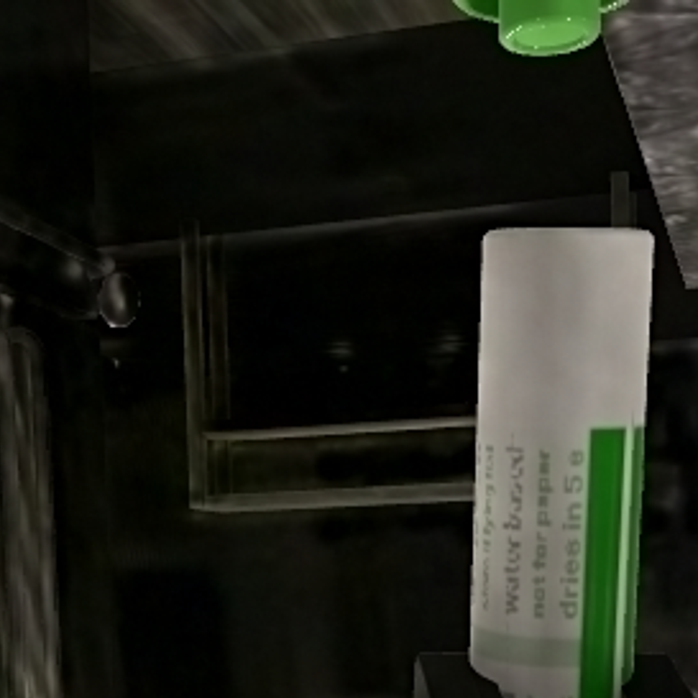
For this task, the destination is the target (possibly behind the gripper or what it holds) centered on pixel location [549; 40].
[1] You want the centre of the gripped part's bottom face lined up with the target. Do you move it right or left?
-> Left

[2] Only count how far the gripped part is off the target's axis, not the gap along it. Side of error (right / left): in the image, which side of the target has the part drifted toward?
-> Right

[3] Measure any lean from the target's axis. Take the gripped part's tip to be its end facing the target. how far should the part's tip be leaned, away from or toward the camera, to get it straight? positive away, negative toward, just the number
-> +10.3°

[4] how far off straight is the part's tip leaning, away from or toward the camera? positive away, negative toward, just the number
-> -10.3°

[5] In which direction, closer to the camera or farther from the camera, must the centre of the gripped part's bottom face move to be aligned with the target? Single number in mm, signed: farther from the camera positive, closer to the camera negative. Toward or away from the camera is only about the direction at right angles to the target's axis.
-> -6.3

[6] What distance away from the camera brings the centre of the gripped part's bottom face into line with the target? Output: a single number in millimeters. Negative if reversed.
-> -6.3
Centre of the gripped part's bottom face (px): (567, 230)
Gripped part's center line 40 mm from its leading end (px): (552, 621)
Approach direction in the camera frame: [-0.03, -1.00, -0.03]
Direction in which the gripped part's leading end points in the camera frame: [0.01, -0.98, -0.22]
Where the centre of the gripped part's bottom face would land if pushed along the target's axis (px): (563, 61)
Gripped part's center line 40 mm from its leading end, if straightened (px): (579, 629)
